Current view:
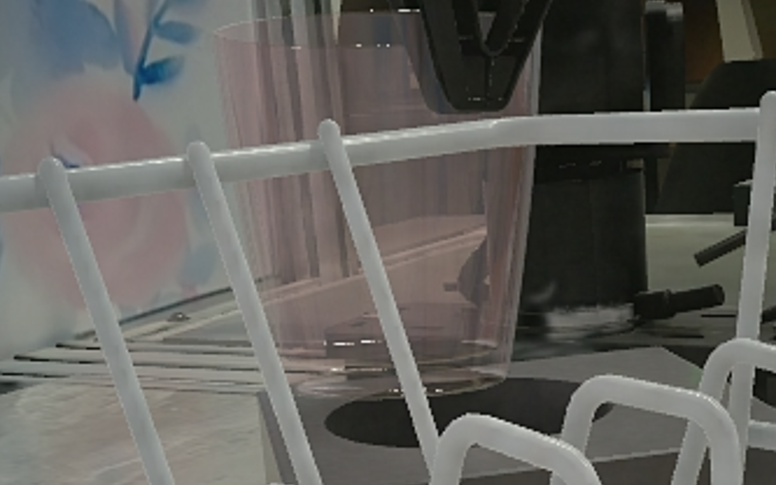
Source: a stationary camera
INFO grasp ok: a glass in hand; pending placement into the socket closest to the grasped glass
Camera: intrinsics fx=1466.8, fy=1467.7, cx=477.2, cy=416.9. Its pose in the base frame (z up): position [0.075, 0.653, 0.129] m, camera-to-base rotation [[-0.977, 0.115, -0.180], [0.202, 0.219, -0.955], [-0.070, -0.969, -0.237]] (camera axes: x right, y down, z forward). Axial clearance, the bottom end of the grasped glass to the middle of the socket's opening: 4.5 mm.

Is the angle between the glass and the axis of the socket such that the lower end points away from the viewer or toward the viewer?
toward
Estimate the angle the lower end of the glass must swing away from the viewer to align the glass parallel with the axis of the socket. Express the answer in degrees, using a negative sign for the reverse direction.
4.7
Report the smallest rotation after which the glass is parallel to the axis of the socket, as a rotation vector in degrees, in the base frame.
[-4, 3, 0]
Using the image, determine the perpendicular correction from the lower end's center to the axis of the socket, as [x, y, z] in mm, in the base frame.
[-16.2, 20.2, 0.0]
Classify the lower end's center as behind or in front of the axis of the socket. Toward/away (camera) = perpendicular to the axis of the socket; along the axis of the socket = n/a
behind
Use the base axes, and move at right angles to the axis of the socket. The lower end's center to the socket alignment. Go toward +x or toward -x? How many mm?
-x, 16 mm
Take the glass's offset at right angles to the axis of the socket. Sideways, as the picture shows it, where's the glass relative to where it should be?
Too far left
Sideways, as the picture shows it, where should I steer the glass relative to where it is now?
Further right
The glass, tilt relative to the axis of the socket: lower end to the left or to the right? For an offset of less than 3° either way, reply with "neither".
neither
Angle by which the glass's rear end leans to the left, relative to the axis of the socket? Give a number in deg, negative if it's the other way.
-2.2
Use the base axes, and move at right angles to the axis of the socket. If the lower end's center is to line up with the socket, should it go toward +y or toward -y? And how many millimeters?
+y, 20 mm
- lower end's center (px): [393, 383]
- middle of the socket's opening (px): [469, 409]
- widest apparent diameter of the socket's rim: 291 px
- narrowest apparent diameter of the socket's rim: 68 px
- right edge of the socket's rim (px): [613, 398]
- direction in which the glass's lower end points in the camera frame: [0.04, 0.99, 0.16]
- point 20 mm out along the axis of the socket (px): [463, 332]
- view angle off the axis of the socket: 76.6°
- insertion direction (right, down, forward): [0.07, 0.97, 0.24]
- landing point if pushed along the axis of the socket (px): [394, 400]
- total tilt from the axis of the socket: 5.2°
